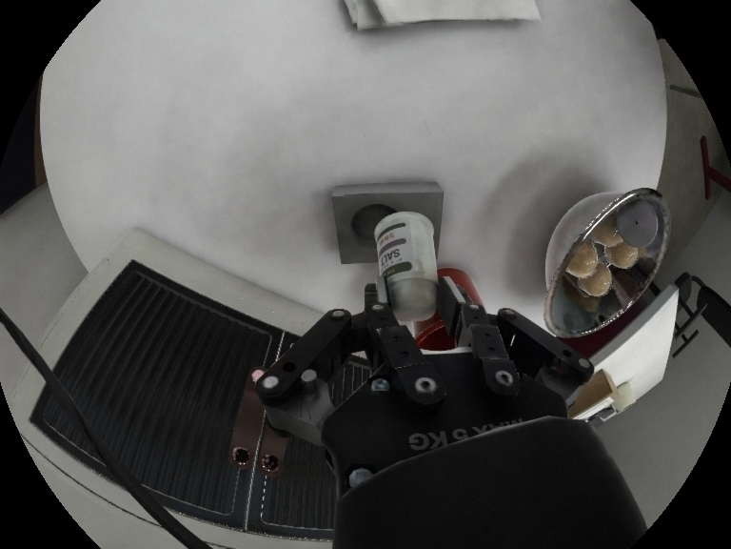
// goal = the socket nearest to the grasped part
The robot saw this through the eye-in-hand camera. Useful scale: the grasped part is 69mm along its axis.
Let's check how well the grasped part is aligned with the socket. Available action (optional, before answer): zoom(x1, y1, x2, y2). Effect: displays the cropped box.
zoom(300, 130, 490, 320)
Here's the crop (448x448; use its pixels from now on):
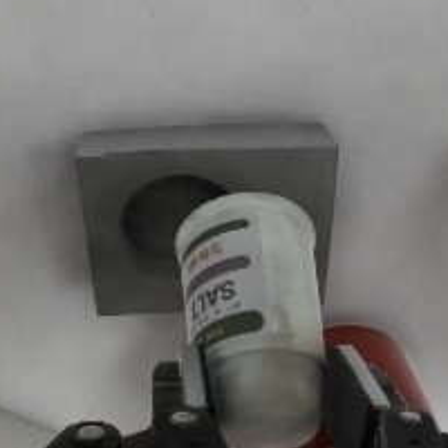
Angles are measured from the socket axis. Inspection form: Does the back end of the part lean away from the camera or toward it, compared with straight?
The back end leans 20.1° away from the camera.
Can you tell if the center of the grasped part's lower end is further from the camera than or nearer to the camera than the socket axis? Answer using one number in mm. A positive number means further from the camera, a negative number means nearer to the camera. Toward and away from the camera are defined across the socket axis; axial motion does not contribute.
-6.3
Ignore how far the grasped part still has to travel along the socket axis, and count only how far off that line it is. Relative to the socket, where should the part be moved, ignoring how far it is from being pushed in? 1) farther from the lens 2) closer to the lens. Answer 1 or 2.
1
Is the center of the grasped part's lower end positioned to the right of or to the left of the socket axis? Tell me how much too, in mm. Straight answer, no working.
21.0 mm right
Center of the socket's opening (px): (181, 232)
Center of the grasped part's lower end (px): (244, 239)
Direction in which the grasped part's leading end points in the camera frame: [-0.02, -0.86, 0.52]
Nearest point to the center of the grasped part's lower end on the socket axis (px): (183, 265)
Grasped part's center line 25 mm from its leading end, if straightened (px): (255, 282)
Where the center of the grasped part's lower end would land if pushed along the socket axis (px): (237, 208)
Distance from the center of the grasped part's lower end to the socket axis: 22.0 mm
